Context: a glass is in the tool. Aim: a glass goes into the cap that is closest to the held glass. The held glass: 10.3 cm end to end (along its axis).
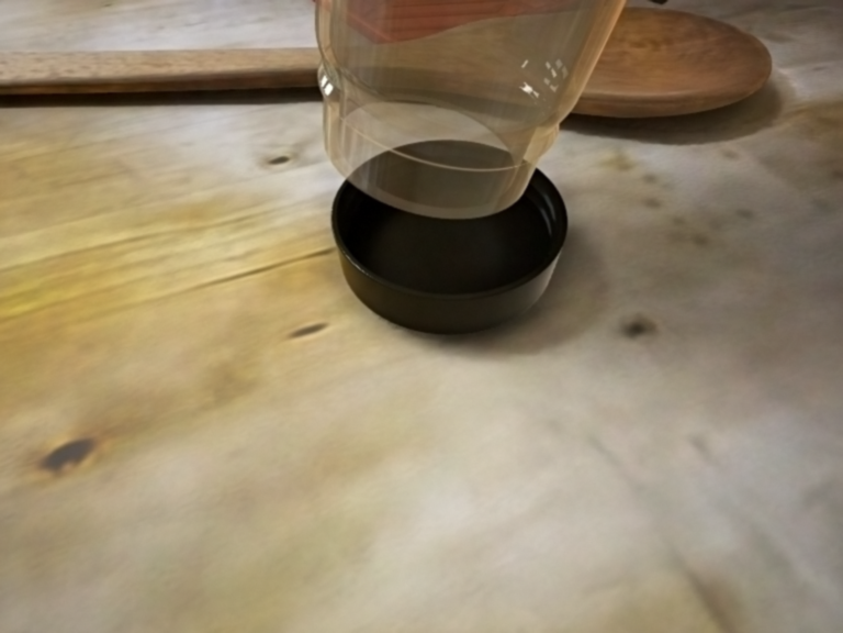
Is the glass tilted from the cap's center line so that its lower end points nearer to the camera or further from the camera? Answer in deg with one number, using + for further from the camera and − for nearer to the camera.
-2.3

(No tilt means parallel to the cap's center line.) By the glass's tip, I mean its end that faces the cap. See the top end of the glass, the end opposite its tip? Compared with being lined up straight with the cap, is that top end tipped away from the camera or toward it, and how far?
Away from the camera, 2.3 degrees.

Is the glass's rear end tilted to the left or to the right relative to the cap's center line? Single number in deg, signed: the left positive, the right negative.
-11.9

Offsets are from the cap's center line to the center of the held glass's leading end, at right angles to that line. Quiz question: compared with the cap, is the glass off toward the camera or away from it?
Away from it

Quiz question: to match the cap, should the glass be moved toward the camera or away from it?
Toward it

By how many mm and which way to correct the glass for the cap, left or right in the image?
4.5 mm right

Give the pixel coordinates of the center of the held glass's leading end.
(429, 148)

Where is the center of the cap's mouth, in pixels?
(448, 207)

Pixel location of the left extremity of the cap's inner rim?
(336, 204)

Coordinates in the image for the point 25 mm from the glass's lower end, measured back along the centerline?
(460, 16)

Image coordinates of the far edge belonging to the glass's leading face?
(431, 98)

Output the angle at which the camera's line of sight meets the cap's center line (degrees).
49.7°

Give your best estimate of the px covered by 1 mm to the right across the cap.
4.8

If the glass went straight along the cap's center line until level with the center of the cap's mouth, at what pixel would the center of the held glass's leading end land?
(428, 173)

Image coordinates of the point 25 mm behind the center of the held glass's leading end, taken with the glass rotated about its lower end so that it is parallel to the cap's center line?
(430, 14)
